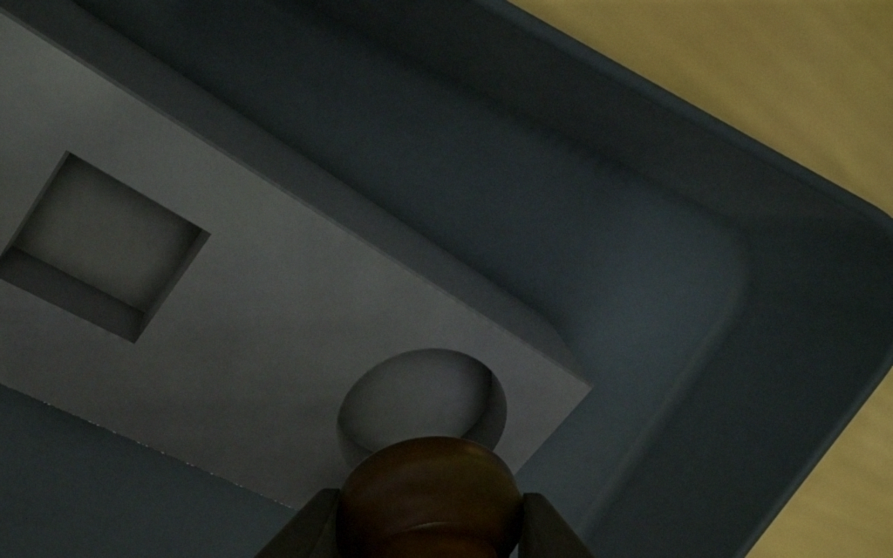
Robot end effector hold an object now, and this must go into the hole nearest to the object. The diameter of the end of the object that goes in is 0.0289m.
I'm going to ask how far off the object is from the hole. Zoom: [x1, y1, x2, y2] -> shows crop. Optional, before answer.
[210, 158, 610, 558]
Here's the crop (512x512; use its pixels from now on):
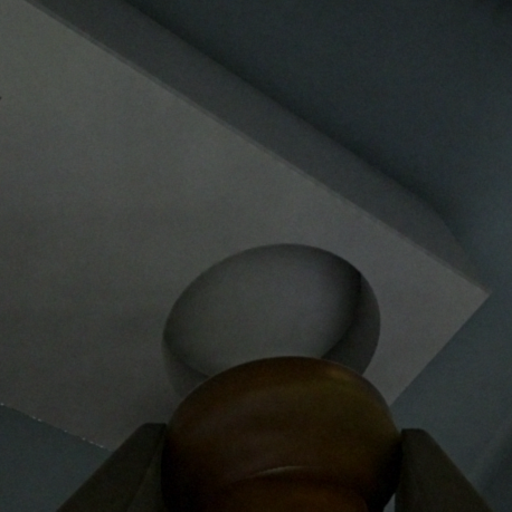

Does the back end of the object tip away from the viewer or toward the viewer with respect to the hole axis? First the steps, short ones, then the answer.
Leading end at [278, 435]
10 mm back along its center line: [287, 505]
If it were straight, that would be at [294, 496]
The difference has a component of 7.0 px away from the viewer
At about 6.39 px/mm, that's 7.0 / 6.39 = 1.1 mm
Its back end leans asin(1.1 / 10) = 6° that way, so its leading end points toward the viewer
Answer: away

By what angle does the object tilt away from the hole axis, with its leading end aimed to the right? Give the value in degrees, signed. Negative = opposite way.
6

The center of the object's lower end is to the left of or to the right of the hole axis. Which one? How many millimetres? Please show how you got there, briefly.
Leading end at [278, 435], hole at [273, 339]
Gap along the axis ≈ 18.8 mm
Pushed straight in, it lands at [253, 342]
Its miss has a component of 20.5 px to the left
Scale that way ≈ 7.18 px/mm
Offset = 20.5 / 7.18 = 2.9 mm
Answer: left, 2.9 mm

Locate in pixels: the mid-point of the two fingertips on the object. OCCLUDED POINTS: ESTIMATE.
[283, 465]

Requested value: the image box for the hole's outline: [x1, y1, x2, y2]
[161, 243, 379, 427]

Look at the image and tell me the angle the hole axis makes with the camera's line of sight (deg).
38°

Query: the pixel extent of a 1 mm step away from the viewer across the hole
5.7

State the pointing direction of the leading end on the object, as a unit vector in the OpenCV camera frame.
[-0.12, -0.55, 0.83]

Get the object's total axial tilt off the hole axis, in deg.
9°
